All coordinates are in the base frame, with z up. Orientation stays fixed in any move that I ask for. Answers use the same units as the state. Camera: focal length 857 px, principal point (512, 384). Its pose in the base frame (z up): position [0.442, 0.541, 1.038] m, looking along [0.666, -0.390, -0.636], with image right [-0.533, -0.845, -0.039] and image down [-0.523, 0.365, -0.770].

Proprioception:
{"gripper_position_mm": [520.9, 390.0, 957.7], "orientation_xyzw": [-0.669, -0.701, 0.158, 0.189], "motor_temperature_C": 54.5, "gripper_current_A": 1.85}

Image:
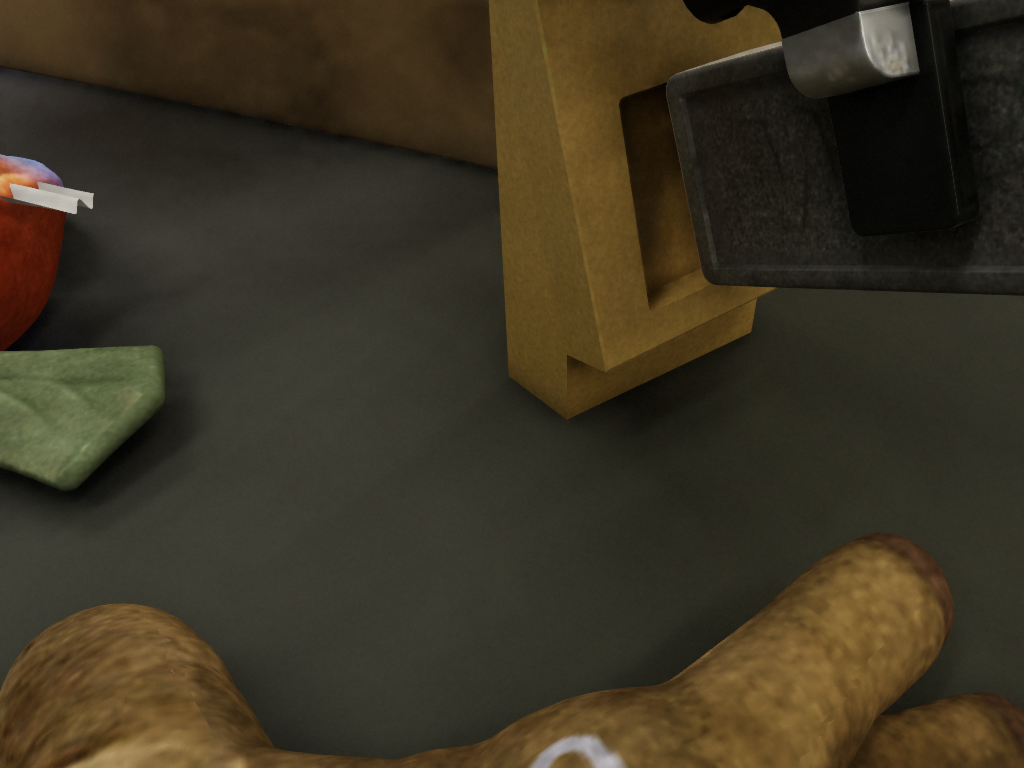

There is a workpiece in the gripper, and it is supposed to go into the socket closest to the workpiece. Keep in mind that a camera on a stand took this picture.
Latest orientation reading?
[-0.669, -0.701, 0.158, 0.189]
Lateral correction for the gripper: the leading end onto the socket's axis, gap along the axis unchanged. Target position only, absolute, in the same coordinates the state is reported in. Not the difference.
[519.5, 395.5, 953.1]
